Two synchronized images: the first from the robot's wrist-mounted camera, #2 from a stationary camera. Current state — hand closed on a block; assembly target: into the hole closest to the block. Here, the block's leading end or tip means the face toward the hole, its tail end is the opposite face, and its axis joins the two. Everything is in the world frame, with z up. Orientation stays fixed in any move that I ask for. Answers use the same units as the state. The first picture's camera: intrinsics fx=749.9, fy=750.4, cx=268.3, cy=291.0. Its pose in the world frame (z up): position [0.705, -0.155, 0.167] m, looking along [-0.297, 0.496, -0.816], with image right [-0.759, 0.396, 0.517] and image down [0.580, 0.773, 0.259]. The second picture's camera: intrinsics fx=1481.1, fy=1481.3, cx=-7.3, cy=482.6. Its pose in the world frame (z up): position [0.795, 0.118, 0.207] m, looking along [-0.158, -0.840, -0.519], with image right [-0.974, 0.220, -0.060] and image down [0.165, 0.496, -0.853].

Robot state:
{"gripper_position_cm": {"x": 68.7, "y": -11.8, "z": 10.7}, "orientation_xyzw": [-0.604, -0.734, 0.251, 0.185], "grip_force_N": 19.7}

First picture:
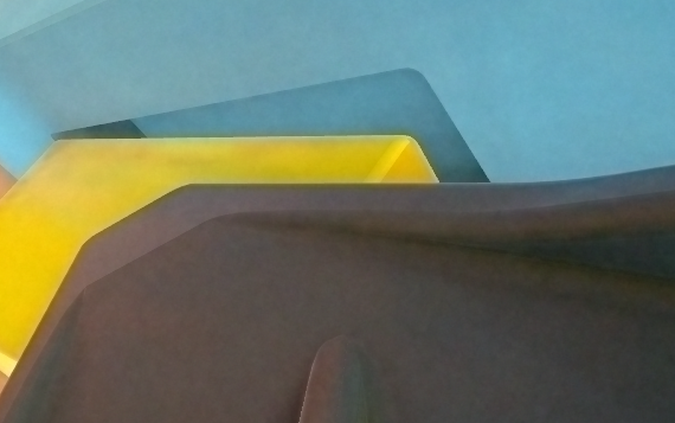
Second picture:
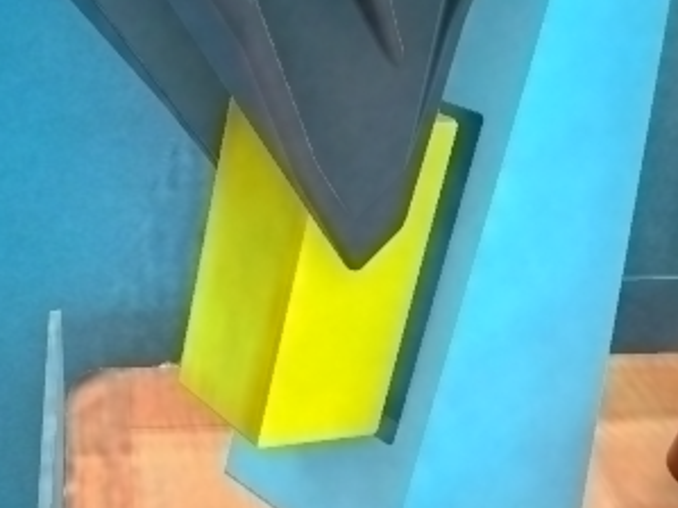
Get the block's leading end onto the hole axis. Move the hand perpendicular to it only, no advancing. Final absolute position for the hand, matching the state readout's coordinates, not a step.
{"x": 68.7, "y": -11.8, "z": 10.6}
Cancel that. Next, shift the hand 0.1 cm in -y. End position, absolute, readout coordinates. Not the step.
{"x": 68.7, "y": -11.9, "z": 10.7}
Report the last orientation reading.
[-0.604, -0.734, 0.251, 0.185]
